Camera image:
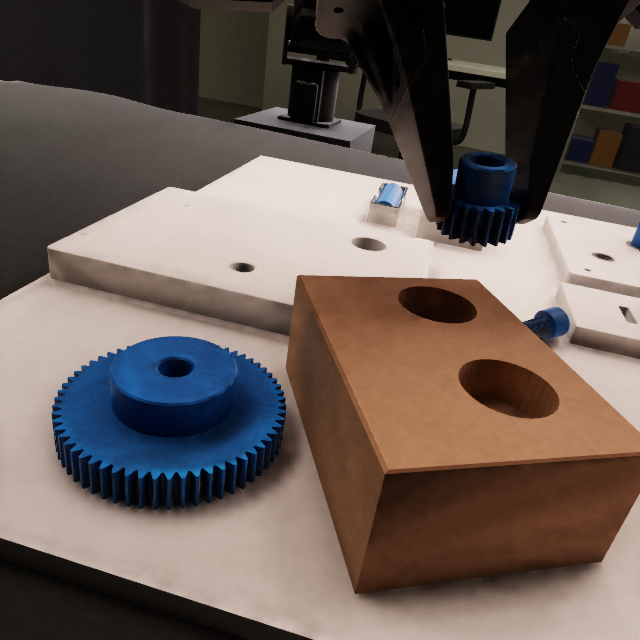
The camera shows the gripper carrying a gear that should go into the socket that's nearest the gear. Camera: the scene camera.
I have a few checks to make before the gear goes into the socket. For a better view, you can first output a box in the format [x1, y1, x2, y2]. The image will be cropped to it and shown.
[350, 160, 590, 400]
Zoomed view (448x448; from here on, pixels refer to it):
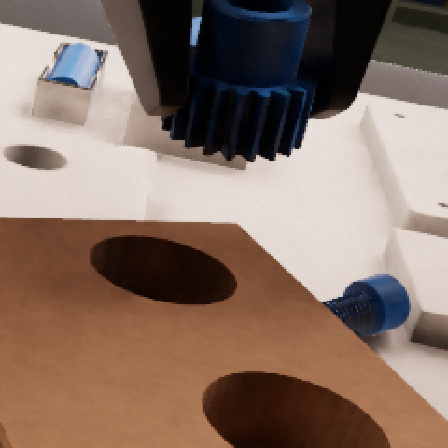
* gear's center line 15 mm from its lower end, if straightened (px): [257, 35]
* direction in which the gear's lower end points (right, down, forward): [-0.04, 0.82, 0.57]
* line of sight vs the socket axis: 65.6 degrees
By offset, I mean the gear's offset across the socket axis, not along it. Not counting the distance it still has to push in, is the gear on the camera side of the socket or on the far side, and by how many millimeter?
On the far side, 5 mm.
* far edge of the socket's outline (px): [171, 240]
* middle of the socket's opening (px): [162, 268]
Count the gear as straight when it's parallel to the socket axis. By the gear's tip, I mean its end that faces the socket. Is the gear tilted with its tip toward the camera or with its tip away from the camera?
It's tilted 7.5° with its tip away from the camera.
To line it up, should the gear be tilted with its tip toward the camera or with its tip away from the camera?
Tilt it 7.5° with its tip toward the camera.
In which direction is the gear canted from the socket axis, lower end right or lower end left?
right
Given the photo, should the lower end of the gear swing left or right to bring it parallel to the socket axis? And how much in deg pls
3.0 degrees left
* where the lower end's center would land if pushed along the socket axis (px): [193, 264]
